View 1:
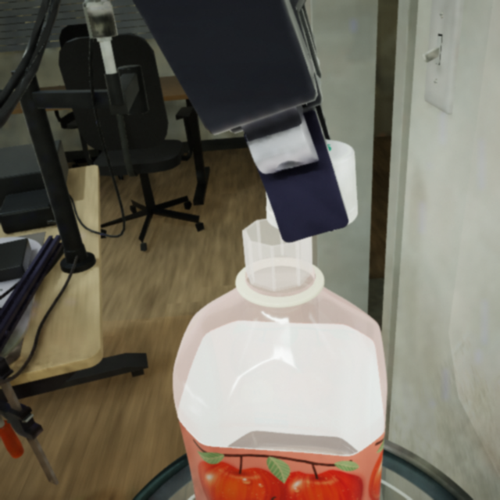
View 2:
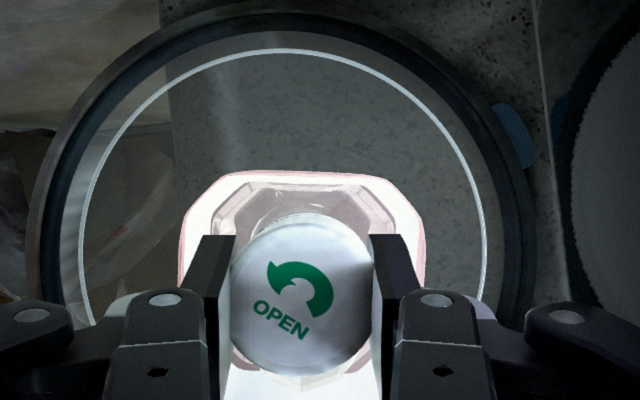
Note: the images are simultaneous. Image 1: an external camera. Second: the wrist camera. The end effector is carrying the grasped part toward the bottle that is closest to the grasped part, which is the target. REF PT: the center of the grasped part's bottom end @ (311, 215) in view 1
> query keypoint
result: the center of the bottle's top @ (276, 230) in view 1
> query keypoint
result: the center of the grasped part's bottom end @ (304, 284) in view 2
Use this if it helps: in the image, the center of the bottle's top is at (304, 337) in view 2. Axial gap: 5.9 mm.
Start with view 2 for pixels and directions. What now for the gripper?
Shift the grasped part 12.7 mm toward the bottom of the picture. Then guide it straight on.
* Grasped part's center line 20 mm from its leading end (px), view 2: (304, 299)
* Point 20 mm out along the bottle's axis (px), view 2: (304, 355)
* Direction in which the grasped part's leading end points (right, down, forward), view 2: [-0.02, -0.03, 1.00]
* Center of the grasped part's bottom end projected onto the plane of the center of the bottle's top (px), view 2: (304, 282)
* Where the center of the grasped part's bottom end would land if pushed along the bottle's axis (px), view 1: (311, 230)
